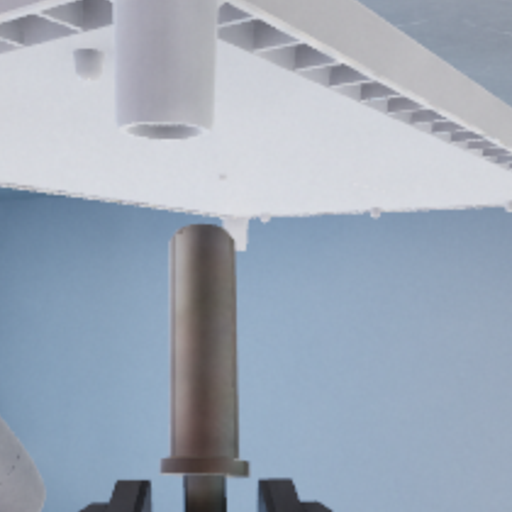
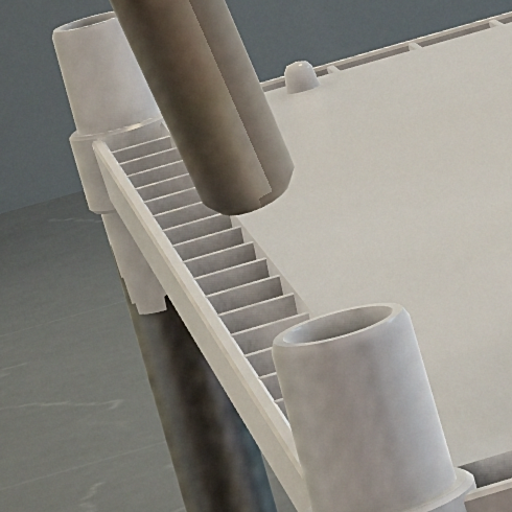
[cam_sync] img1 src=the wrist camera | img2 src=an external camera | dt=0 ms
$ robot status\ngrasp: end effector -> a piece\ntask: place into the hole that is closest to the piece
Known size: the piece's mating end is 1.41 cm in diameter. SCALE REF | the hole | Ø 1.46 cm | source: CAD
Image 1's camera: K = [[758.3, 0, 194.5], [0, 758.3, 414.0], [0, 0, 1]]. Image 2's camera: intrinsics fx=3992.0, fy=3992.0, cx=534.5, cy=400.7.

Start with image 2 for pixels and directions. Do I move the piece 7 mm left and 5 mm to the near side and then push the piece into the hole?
No. That move goes the wrong way. Tilt the piece's back end 7° right and 11° to the far side, pivoting on its leading end. Shift the piece 7 mm right and 5 mm to the near side. Then push it straight in.
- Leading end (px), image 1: (202, 230)
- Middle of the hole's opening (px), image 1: (164, 131)
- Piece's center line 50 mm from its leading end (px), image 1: (196, 470)
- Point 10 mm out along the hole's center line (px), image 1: (163, 182)
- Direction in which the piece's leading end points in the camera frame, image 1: [0.02, -1.00, 0.06]
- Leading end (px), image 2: (253, 198)
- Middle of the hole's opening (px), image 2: (337, 324)
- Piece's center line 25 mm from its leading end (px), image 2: (187, 40)
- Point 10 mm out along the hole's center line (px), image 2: (319, 256)
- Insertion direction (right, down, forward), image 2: [0.25, 0.94, 0.23]
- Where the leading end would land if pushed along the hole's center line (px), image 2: (290, 330)
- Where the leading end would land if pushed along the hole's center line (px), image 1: (204, 132)
